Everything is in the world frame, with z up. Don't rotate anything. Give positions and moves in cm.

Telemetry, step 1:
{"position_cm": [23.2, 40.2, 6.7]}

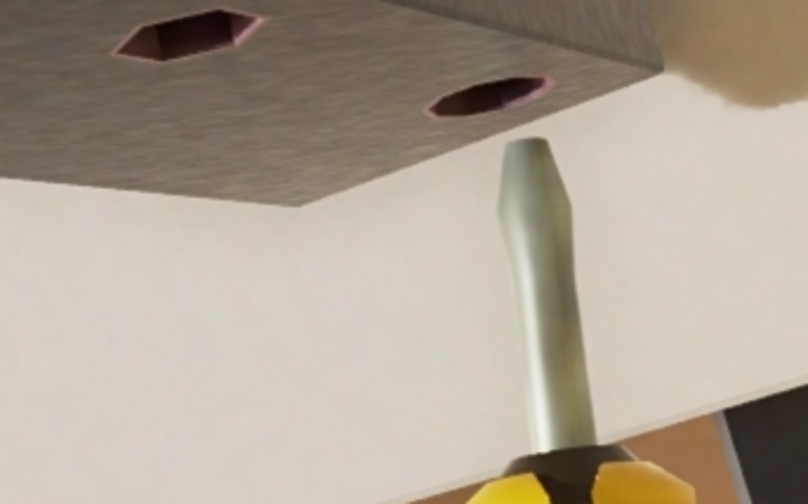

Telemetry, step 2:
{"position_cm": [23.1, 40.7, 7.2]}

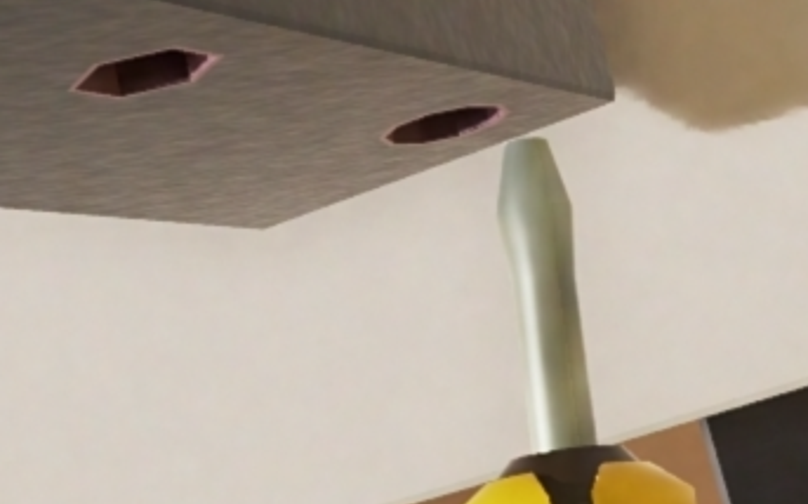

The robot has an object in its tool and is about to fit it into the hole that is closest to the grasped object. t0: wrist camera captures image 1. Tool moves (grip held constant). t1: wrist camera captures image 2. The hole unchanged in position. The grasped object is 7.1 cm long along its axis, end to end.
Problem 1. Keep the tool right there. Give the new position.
[23.1, 40.7, 7.2]
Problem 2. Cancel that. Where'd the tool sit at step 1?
[23.2, 40.2, 6.7]
